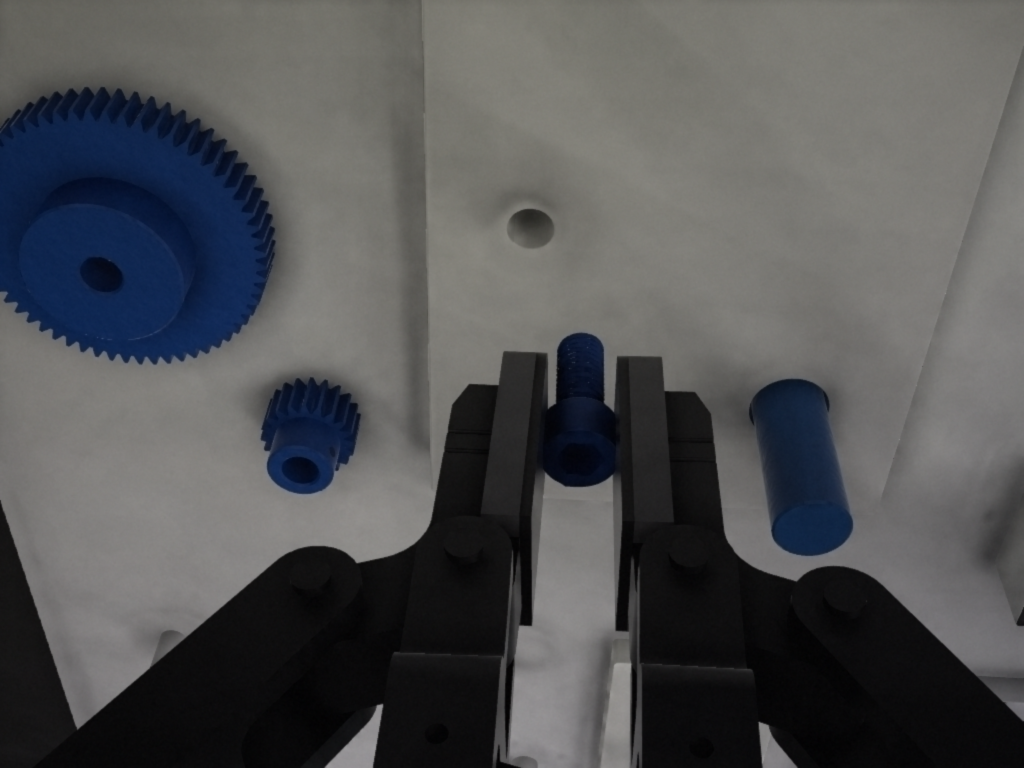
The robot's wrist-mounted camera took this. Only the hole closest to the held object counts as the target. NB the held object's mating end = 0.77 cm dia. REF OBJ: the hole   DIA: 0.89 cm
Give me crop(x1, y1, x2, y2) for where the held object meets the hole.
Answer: crop(390, 20, 840, 470)
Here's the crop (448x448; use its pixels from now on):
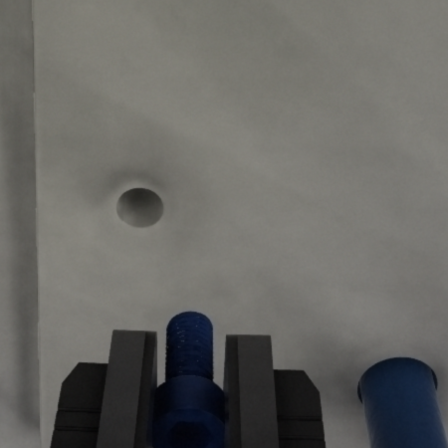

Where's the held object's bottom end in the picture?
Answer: (189, 328)

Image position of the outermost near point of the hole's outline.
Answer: (140, 189)

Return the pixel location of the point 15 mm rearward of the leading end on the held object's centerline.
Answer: (189, 387)

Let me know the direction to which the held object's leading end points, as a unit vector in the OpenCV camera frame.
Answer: [0.05, -0.65, 0.76]

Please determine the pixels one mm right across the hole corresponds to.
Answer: 5.1

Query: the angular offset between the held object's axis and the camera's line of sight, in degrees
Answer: 38.7°

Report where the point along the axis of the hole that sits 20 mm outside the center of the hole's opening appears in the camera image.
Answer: (135, 268)

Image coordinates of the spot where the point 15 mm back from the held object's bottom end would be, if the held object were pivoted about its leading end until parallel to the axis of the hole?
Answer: (189, 386)

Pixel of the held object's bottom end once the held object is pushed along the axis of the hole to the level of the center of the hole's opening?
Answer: (190, 197)

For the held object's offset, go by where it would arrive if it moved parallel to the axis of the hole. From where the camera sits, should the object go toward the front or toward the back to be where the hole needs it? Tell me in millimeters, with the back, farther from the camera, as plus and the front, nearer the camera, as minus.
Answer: +2.9 mm

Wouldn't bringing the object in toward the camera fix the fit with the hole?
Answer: No

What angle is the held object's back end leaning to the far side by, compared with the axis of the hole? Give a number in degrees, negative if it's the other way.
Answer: 0.6
